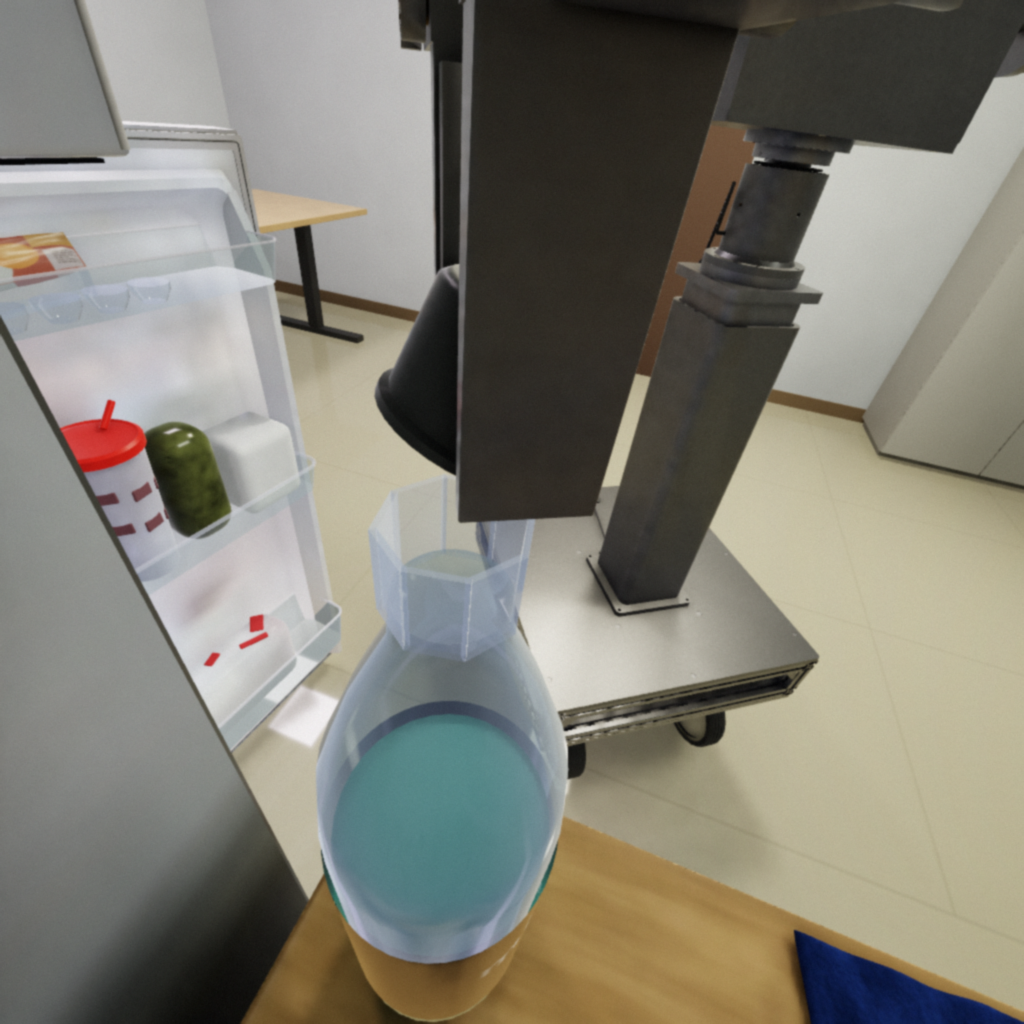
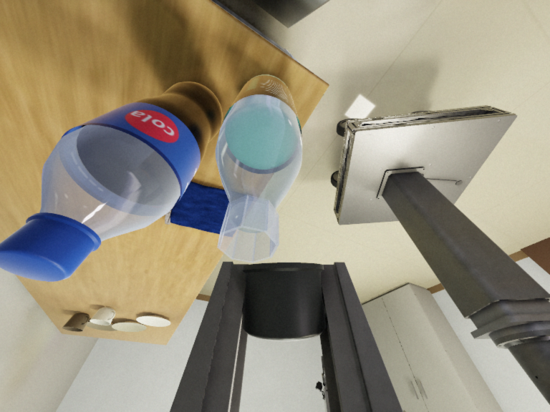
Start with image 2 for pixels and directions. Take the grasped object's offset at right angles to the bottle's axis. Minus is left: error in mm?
17.6 mm
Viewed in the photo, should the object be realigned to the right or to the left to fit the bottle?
Left
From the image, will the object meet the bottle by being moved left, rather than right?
Yes
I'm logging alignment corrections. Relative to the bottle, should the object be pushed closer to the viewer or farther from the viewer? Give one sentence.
It should be pushed closer to the viewer.
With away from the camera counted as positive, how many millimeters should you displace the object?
-1.5 mm
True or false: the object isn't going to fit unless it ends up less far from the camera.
True
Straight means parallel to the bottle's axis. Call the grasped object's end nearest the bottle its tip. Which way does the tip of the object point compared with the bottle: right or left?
Left
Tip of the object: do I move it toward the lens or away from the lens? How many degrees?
Away from the lens, 25°
